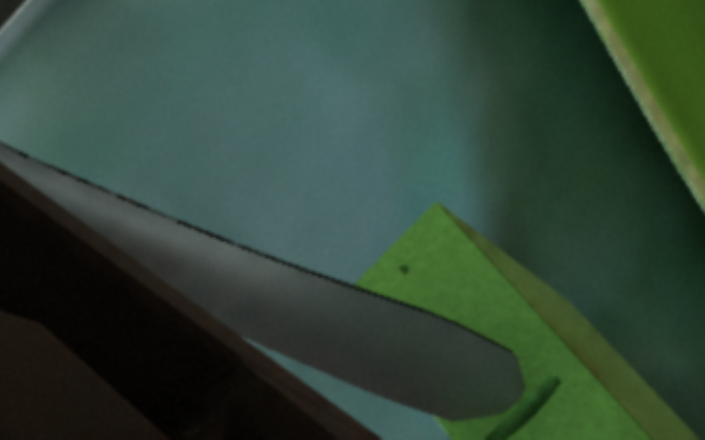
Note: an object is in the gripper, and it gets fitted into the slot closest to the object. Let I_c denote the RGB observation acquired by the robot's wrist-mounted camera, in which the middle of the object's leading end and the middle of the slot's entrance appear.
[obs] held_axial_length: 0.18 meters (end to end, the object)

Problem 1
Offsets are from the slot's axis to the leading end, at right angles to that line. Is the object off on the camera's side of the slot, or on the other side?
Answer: the camera's side
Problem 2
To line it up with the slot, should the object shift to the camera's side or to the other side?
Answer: the other side
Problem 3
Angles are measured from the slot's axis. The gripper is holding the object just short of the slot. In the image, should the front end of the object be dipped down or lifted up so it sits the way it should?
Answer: down
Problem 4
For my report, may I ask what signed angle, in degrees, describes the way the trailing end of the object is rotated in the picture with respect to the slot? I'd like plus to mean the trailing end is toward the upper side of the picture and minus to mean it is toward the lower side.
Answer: -5.3°
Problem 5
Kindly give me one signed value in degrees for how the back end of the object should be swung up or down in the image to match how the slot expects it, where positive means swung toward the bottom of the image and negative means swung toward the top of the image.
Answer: -5.3°
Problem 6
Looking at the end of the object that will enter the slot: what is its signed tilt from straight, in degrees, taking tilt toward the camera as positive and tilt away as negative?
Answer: -7.8°
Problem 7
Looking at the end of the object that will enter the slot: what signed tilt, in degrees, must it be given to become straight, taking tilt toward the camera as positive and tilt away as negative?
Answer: 7.8°
